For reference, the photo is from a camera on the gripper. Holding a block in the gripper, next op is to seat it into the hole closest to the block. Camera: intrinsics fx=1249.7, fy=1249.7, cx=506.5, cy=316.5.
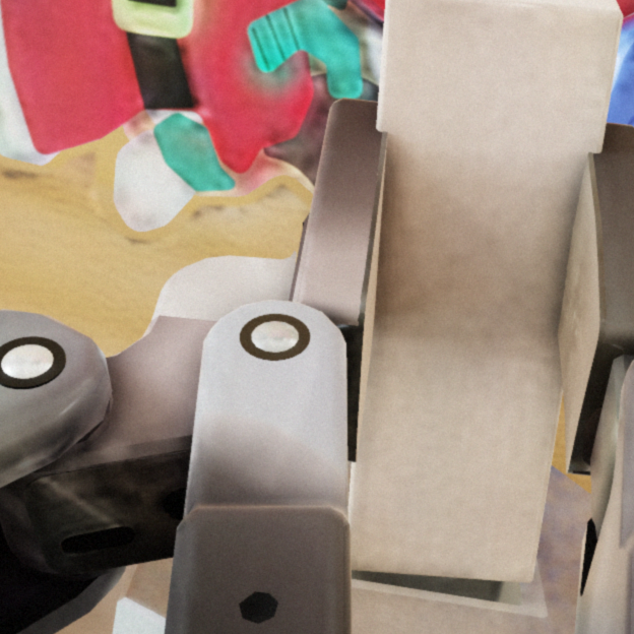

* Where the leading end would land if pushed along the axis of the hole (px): (435, 560)
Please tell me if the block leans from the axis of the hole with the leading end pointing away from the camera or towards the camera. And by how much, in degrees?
9° away
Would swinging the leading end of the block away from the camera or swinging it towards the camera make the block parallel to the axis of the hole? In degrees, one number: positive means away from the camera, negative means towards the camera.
-9
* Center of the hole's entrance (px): (420, 556)
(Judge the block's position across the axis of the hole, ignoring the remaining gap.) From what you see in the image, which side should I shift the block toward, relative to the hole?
The left
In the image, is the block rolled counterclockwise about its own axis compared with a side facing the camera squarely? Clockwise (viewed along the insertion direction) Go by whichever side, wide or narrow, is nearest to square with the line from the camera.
Yes
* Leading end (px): (439, 544)
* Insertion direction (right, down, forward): [-0.23, 0.93, 0.30]
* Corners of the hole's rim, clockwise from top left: (324, 510), (512, 542), (523, 606), (317, 573)
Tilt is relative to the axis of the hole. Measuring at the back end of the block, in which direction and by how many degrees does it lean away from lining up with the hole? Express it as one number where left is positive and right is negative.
+6°
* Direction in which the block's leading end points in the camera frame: [-0.12, 0.88, 0.45]
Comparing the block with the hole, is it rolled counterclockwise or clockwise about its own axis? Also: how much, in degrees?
1° clockwise
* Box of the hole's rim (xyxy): [317, 510, 523, 606]
